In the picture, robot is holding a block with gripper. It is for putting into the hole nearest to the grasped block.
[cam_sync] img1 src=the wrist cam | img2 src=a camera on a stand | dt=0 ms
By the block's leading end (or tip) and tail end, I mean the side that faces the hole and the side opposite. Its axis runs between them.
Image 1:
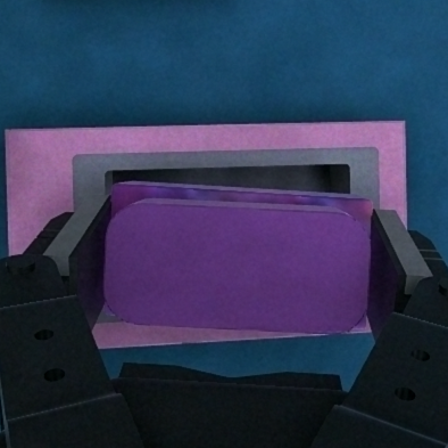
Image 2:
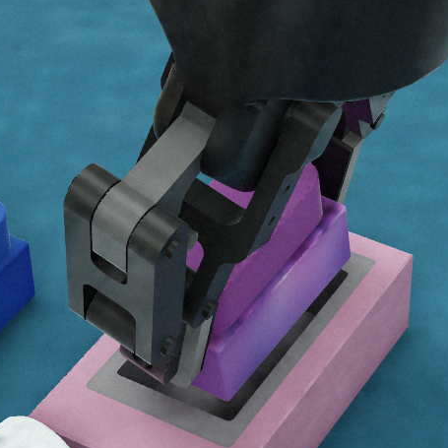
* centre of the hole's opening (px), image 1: x=231, y=233
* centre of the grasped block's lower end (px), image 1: x=240, y=245
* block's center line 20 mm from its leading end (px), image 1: x=240, y=256
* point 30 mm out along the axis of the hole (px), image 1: x=244, y=254
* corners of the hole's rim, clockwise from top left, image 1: x=104, y=170, x=349, y=163, x=352, y=292, x=108, y=305
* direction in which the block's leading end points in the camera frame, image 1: [0.00, 0.02, 1.00]
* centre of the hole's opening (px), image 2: x=236, y=322
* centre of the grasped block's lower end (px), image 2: x=247, y=308
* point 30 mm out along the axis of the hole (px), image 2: x=235, y=240
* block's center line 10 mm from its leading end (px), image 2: x=243, y=283
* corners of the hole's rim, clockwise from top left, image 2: x=241, y=232, x=351, y=273, x=230, y=422, x=115, y=373
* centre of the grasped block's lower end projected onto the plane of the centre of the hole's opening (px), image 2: x=247, y=320
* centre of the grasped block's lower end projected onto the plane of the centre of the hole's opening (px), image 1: x=238, y=241

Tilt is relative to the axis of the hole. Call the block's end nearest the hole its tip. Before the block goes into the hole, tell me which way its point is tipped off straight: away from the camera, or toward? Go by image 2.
Away

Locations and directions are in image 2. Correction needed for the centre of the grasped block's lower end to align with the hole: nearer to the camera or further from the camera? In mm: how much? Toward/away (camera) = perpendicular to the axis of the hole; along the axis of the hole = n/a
0 mm

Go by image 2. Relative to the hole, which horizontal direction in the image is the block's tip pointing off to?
Right

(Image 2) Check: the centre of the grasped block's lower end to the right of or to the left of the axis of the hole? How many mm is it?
3 mm right

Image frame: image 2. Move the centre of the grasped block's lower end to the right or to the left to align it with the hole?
left

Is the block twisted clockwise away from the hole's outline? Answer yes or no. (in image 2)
Yes

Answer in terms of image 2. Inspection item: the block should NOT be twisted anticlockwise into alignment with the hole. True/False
False

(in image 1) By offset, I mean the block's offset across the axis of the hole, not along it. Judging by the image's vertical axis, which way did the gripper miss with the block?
Down

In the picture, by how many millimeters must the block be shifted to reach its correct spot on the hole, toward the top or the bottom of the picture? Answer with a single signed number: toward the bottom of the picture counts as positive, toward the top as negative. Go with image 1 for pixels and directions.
-2 mm
